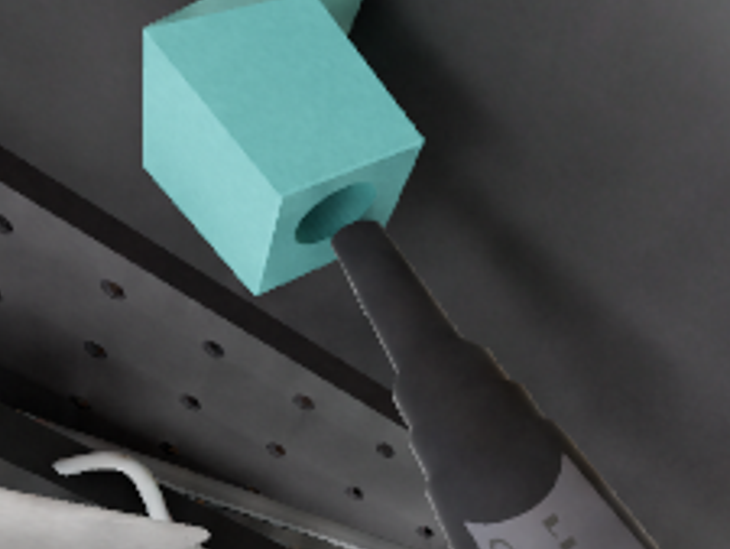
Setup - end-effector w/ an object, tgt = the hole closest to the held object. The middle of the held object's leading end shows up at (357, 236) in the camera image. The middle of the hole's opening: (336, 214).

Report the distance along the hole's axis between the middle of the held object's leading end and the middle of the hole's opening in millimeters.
5 mm

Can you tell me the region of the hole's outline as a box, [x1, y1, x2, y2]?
[294, 182, 376, 244]

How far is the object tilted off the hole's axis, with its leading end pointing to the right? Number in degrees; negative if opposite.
7.6

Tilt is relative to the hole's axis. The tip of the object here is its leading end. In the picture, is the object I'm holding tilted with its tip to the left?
No

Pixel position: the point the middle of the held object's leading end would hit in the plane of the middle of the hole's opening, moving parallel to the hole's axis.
(338, 213)

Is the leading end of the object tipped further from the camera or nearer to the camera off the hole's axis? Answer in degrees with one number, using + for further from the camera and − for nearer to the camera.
10.8

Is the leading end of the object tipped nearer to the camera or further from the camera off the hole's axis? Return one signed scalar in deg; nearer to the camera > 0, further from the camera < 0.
-10.8

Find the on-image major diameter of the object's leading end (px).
56 px

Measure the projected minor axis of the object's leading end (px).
30 px
